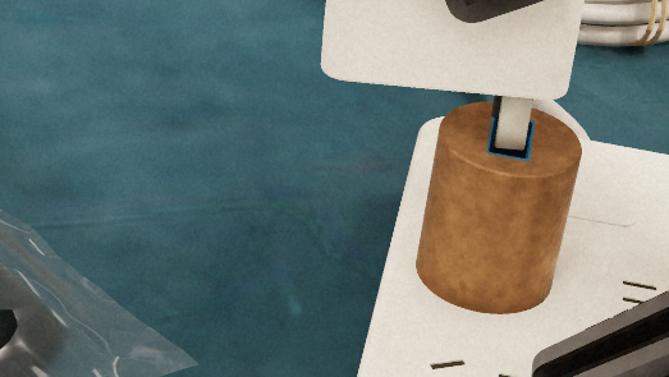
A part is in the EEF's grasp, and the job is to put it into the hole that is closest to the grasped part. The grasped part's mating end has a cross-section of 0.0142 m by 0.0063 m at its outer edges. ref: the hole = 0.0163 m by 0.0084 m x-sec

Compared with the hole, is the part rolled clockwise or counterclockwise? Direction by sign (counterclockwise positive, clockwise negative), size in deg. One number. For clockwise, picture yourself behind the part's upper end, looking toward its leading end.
8
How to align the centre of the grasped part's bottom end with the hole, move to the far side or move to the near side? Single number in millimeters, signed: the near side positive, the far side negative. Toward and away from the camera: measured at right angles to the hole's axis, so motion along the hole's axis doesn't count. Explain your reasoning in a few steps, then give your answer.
Leading end at [507, 132], hole at [511, 136]
Gap along the axis ≈ 2.0 mm
Pushed straight in, it lands at [505, 141]
Its miss has a component of 5.3 px to the near side
Scale that way ≈ 2.29 px/mm
Offset = 5.3 / 2.29 = 2.3 mm
Final answer: -2.3
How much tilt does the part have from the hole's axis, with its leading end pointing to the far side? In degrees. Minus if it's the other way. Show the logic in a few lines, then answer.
If it were straight, the part would be seen about 61° from end-on
It's seen about 61° from end-on
Its upper end leans 61 - 61 = 0°
Final answer: 0
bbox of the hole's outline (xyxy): [488, 115, 532, 159]
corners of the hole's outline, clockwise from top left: [494, 115], [532, 122], [527, 159], [488, 151]
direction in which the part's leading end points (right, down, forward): [-0.10, 0.85, 0.52]
